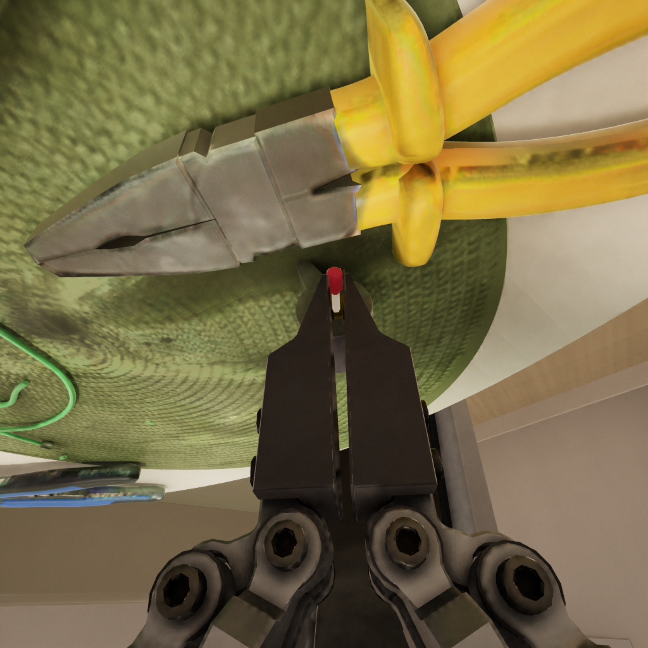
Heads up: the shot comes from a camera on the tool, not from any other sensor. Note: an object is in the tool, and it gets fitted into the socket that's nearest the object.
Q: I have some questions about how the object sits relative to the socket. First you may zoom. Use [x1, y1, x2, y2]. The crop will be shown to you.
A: [270, 260, 390, 380]
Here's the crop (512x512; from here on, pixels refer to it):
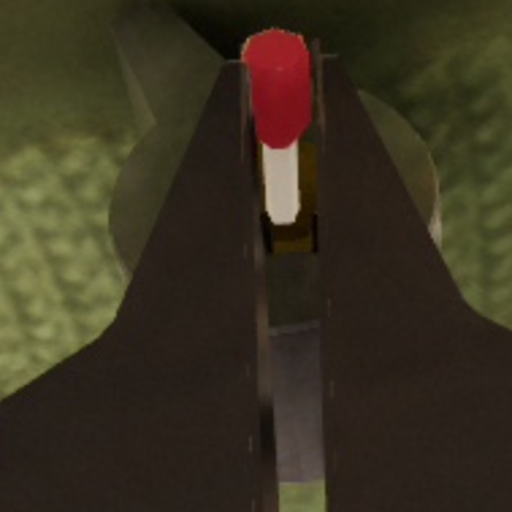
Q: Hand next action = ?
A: Swing the object's rear end 4° to the left and 3° toward the viewer, pivoting on its leading end. Shift the object 3.5 mm away from the viewer. Then slide it straight in.
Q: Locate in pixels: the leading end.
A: [282, 216]
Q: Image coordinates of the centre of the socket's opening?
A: [270, 194]
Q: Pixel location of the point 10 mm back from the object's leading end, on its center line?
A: [276, 112]
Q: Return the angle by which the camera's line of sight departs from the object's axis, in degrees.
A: 43
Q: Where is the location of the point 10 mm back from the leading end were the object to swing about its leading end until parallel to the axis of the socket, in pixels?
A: [266, 119]
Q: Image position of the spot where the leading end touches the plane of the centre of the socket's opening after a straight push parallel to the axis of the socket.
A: [284, 228]
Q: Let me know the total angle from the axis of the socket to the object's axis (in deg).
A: 5
